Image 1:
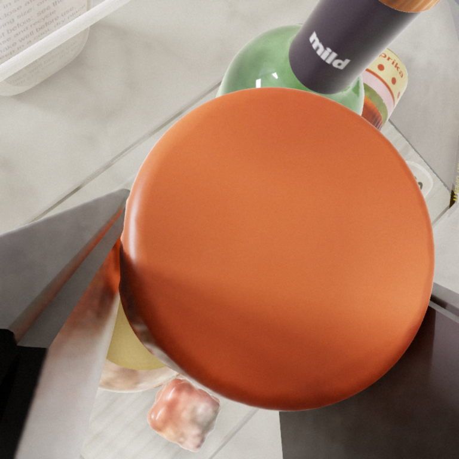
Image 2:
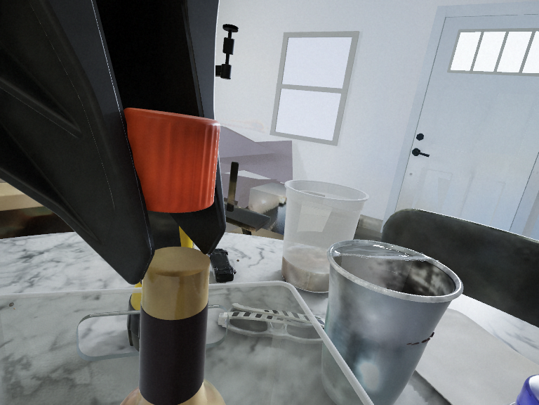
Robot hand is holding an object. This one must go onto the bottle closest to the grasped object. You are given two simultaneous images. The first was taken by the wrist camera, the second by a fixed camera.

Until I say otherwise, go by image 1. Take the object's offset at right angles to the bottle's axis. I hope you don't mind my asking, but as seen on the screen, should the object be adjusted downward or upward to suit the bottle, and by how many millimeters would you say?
Downward, 2.4 mm
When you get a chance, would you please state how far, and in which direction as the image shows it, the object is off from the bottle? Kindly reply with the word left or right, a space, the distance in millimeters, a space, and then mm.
right 7.4 mm
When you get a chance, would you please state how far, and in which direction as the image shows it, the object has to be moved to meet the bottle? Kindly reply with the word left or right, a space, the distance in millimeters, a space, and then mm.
left 7.4 mm
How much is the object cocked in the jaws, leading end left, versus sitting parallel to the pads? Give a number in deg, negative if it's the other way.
+1
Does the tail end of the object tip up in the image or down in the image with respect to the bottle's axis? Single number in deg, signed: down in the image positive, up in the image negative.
-1
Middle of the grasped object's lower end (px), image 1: (225, 272)
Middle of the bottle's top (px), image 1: (147, 300)
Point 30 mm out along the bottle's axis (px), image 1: (165, 288)
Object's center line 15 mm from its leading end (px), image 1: (266, 250)
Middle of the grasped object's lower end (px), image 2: (169, 198)
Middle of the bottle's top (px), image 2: (177, 259)
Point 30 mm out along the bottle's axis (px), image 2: (182, 165)
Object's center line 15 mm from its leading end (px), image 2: (172, 142)
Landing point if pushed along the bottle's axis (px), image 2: (166, 271)
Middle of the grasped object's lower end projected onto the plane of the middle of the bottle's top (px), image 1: (195, 285)
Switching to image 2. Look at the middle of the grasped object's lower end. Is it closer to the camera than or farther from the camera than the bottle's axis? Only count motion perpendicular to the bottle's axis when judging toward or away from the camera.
Closer
